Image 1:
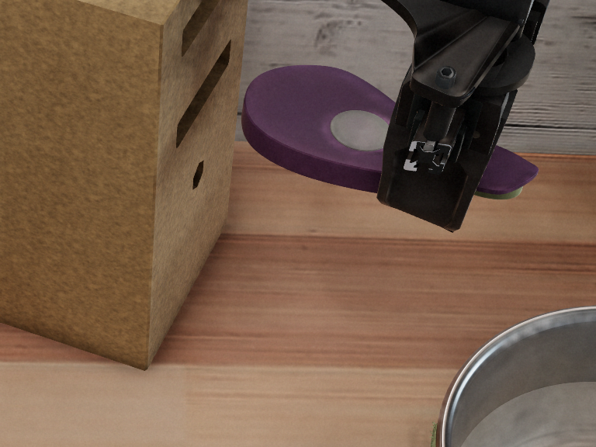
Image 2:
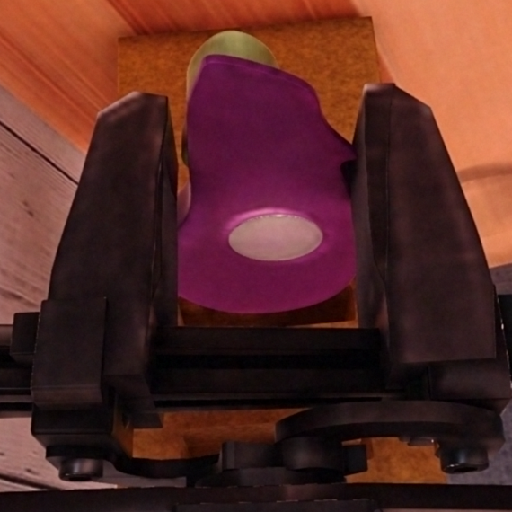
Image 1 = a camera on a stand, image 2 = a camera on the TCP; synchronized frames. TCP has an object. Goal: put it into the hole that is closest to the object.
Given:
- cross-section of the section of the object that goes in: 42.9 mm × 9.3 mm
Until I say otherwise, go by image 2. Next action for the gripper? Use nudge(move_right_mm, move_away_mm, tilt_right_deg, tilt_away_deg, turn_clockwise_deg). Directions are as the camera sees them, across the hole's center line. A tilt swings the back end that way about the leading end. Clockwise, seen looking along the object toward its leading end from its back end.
nudge(0.8, 2.3, 1, -1, -2)
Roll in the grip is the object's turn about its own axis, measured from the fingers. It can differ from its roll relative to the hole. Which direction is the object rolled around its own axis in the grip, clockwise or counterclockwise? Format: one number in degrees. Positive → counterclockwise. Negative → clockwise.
0
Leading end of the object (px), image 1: (245, 97)
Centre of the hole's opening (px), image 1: (204, 92)
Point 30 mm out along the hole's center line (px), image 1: (299, 121)
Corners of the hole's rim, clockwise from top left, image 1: (231, 37), (229, 63), (175, 150), (177, 124)
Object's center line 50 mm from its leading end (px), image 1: (408, 146)
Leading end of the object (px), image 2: (260, 297)
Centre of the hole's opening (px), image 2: (264, 308)
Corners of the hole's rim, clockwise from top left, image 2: (175, 295), (351, 282), (356, 321), (176, 334)
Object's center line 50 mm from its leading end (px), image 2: (249, 184)
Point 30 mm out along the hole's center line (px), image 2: (261, 255)
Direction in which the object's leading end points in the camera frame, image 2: [0.08, 0.44, 0.89]
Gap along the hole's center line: 0.0127 m
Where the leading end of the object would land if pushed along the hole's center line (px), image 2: (262, 317)
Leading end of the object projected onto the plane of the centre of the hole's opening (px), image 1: (205, 85)
